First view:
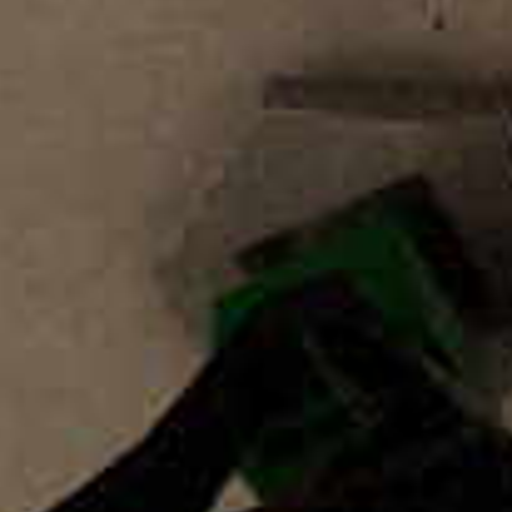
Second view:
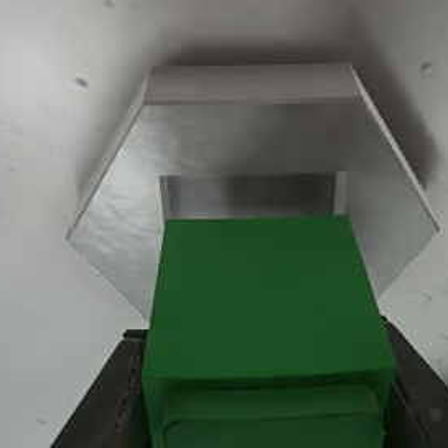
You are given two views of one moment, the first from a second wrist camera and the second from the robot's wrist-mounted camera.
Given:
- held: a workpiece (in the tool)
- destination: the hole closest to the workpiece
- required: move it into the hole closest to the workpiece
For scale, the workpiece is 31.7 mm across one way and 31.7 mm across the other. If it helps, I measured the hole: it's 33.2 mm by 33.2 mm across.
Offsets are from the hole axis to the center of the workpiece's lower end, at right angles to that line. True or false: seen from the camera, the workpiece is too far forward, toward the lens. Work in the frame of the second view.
False
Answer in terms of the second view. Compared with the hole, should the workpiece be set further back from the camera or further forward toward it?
Further forward
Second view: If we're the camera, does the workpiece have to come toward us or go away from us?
toward us
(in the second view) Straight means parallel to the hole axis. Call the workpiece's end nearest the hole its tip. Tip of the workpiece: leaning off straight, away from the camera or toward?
Away
